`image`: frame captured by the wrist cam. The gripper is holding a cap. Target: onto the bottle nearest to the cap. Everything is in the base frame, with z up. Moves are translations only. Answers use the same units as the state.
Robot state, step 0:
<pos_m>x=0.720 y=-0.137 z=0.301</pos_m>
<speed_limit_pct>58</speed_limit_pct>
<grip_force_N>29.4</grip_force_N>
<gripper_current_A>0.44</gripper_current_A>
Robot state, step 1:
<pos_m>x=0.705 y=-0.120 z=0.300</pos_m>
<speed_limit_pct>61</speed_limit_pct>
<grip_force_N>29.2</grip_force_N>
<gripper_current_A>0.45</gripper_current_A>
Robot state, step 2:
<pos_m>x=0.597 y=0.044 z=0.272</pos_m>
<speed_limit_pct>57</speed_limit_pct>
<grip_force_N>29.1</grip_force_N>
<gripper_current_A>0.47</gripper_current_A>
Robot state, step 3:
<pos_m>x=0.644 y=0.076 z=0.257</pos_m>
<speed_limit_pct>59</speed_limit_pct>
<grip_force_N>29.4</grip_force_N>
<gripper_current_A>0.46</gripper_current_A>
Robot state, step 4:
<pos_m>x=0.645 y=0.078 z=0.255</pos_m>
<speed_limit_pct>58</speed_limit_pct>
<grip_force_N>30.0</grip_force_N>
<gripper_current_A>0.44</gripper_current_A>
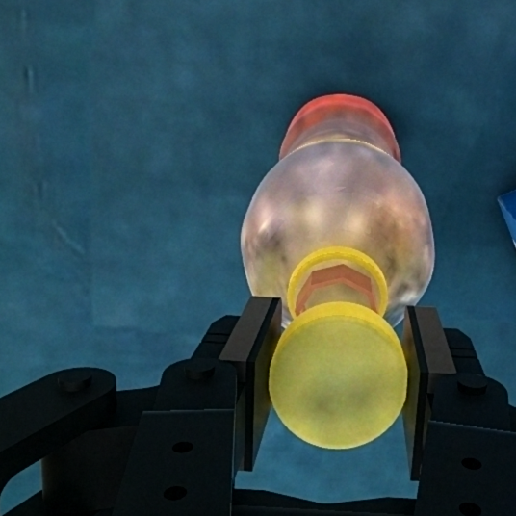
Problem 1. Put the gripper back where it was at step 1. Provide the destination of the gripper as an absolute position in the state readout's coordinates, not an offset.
x=0.705 y=-0.120 z=0.300
